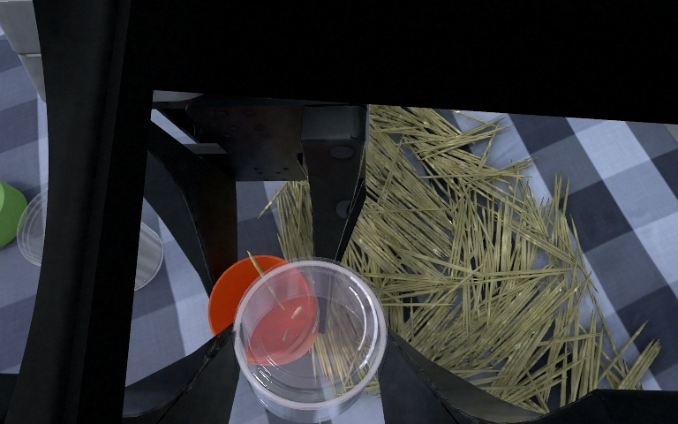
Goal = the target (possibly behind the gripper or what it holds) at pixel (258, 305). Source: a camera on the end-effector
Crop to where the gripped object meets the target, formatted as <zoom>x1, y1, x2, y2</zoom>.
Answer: <zoom>70, 34, 460, 424</zoom>
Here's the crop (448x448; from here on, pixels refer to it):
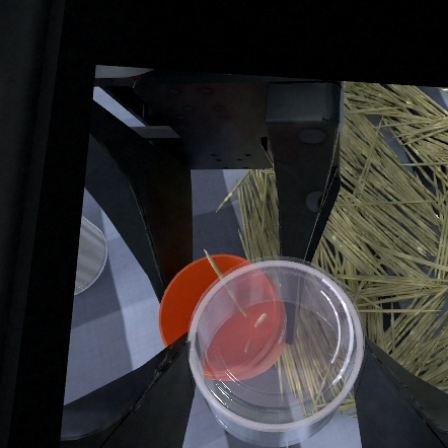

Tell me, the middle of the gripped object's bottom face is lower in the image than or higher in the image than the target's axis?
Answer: Lower

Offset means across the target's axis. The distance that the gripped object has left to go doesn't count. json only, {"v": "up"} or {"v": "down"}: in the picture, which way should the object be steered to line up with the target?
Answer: {"v": "up"}

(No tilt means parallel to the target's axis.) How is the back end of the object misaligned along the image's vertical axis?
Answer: Tilted up

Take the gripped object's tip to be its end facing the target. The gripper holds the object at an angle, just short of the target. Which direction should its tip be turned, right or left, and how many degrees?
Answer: Right, 9 degrees

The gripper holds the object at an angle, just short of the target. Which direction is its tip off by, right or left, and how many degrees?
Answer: Left, 9 degrees
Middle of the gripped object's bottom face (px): [275, 367]
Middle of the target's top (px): [217, 311]
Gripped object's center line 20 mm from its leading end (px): [276, 346]
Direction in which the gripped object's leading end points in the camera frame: [-0.07, 0.57, 0.82]
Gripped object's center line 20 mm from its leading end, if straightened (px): [265, 361]
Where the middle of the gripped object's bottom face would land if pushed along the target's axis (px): [280, 370]
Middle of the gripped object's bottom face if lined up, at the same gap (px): [207, 304]
